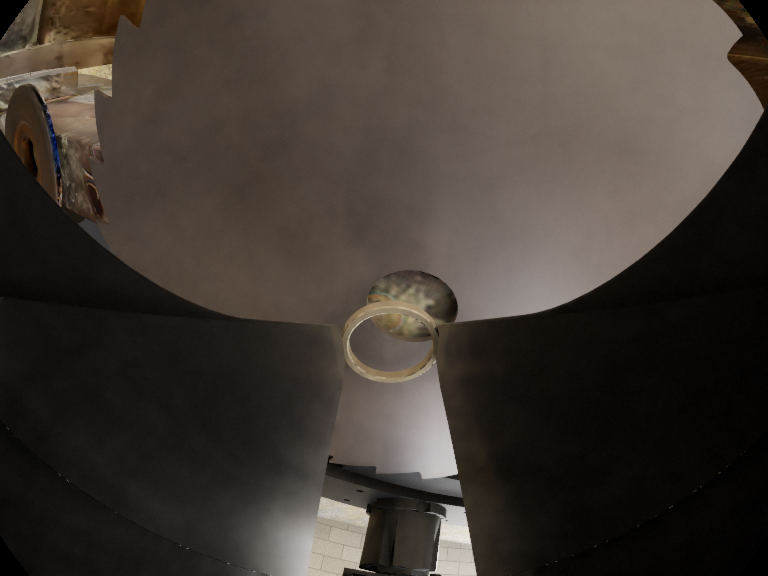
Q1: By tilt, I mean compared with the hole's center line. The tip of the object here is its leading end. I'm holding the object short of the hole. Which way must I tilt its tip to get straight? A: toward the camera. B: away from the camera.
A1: A
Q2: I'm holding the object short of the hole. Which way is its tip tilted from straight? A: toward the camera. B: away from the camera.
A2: B
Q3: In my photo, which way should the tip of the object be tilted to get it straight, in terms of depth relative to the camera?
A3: Toward the camera
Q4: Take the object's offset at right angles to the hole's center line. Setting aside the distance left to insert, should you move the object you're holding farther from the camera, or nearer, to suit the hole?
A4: Nearer
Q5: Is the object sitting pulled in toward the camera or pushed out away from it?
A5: Pushed out away from the camera, 3.8 mm.
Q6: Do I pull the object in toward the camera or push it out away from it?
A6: Pull it in toward the camera, 3.8 mm.
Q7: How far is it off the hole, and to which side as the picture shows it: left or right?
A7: 5.0 mm to the left
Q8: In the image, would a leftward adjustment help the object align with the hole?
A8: No
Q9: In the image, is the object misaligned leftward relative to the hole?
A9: Yes
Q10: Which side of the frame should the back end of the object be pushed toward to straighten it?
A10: Left
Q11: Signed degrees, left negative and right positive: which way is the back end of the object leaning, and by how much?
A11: +8°
